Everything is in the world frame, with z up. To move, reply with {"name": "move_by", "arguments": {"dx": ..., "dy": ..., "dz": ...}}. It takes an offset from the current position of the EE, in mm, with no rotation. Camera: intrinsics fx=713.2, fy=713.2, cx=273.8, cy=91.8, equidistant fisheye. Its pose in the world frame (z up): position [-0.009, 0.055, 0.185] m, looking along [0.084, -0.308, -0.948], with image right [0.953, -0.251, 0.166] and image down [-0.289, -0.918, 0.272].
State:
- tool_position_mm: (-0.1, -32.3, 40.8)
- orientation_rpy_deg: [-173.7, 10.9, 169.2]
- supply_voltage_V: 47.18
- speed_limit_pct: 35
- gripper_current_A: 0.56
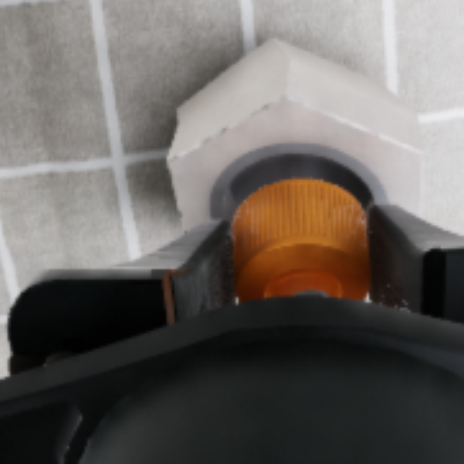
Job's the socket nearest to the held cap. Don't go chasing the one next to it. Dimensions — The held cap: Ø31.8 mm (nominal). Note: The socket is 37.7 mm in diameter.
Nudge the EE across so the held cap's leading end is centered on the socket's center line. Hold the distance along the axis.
{"name": "move_by", "arguments": {"dx": -0.7, "dy": -1.5, "dz": -0.6}}
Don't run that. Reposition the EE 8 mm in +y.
{"name": "move_by", "arguments": {"dx": 0.0, "dy": 8.0, "dz": 0.0}}
